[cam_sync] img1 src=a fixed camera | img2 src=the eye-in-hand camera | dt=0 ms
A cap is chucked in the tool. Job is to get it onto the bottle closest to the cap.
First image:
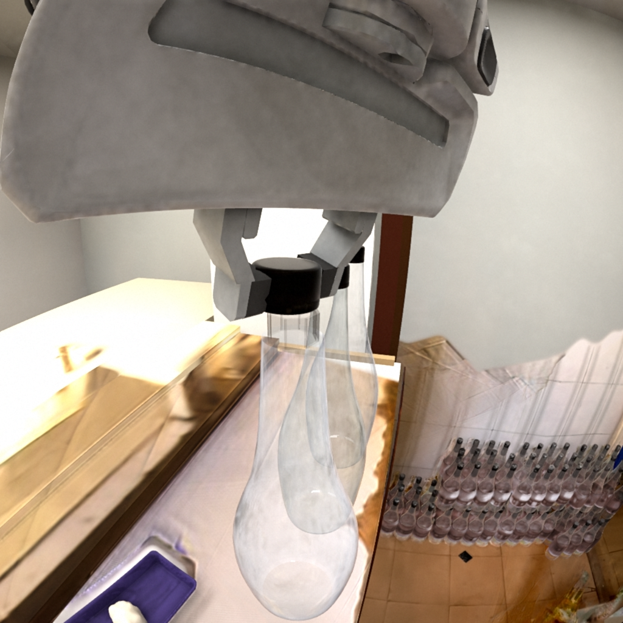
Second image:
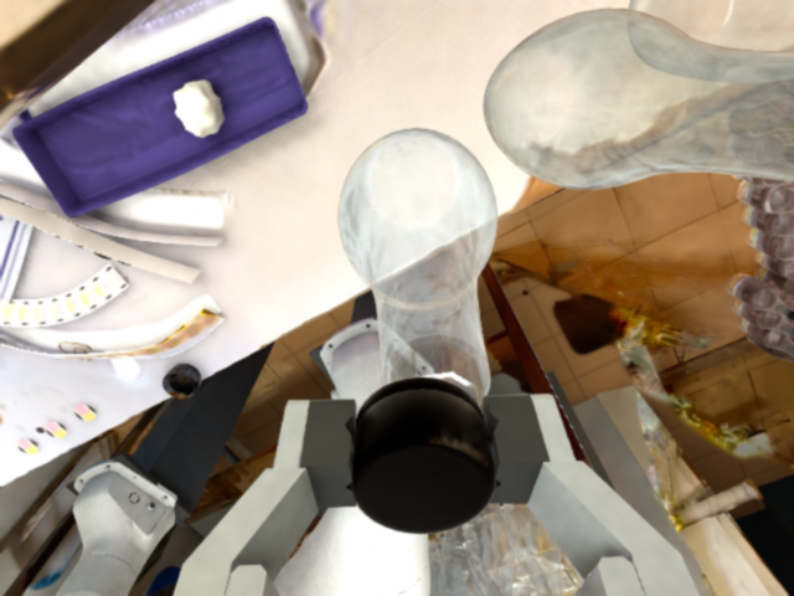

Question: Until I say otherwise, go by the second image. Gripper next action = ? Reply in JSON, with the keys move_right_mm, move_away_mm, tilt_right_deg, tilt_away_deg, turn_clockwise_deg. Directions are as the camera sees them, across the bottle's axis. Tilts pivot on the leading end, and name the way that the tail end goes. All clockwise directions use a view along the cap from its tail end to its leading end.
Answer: {"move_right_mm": 5.0, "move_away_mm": 0.1, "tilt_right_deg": -1, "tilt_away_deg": -3, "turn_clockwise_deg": 0}
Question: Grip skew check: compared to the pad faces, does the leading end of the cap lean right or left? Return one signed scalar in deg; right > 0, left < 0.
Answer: 0.2
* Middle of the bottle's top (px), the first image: [292, 310]
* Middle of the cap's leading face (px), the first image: [284, 302]
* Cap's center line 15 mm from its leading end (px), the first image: [286, 269]
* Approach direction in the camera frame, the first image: [-0.02, 0.95, 0.32]
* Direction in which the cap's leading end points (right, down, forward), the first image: [-0.07, 0.94, 0.34]
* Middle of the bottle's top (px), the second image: [439, 413]
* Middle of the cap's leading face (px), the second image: [419, 427]
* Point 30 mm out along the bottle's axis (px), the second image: [451, 520]
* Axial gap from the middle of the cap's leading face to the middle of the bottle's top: 4.6 mm
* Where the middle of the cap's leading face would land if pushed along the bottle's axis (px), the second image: [418, 414]
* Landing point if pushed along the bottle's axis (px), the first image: [284, 312]
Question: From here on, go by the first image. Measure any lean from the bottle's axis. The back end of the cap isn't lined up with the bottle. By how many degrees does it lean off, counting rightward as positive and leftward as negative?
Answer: +2.4°
